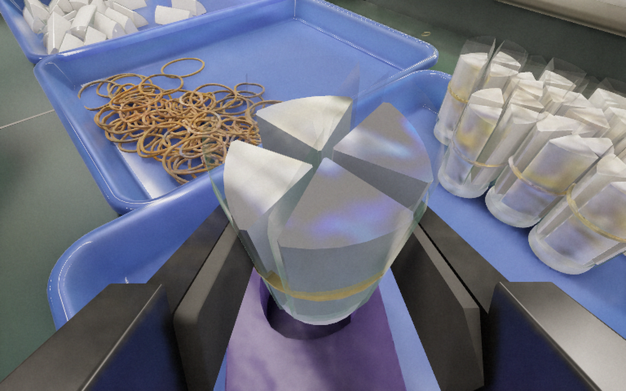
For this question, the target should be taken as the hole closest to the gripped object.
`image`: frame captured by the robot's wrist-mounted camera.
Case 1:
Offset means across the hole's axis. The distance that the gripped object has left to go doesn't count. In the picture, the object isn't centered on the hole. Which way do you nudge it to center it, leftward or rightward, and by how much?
Leftward, 3.9 mm
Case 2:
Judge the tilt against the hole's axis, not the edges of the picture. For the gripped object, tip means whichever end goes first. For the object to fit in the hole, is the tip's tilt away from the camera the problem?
Yes
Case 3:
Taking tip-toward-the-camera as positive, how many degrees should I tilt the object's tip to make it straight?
5 degrees
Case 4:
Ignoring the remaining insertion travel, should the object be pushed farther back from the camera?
No.
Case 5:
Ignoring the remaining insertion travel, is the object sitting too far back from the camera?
Yes.
